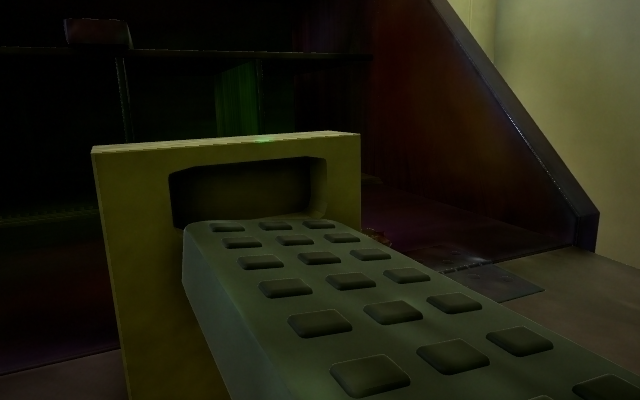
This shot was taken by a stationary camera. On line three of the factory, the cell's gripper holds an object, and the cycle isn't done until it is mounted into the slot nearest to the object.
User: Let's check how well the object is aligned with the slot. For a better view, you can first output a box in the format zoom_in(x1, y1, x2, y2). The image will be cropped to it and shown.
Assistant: zoom_in(90, 30, 460, 400)
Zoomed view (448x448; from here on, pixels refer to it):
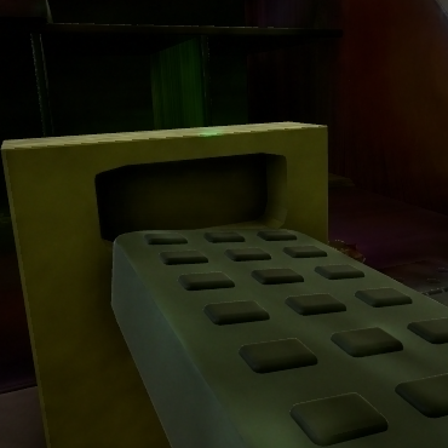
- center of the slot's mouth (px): [200, 201]
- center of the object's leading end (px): [206, 263]
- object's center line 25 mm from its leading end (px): [247, 302]
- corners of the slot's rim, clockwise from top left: [93, 168], [286, 150], [288, 228], [103, 259]
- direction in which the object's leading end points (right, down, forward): [-0.45, -0.21, 0.87]
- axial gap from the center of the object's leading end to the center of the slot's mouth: 3.2 mm
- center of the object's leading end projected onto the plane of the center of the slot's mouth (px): [202, 259]

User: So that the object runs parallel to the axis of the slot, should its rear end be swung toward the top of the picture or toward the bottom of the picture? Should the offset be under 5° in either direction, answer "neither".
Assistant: neither

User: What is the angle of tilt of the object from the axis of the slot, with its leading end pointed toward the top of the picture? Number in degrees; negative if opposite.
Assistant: 1

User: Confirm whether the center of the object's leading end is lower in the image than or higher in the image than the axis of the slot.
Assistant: lower

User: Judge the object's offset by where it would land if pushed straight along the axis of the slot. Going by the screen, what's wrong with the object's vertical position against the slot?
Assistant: It's low

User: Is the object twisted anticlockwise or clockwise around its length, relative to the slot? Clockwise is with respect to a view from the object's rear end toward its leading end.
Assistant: clockwise

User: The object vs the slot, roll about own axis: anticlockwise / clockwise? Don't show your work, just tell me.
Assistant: clockwise
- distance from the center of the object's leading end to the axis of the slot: 14.6 mm
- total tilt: 1°
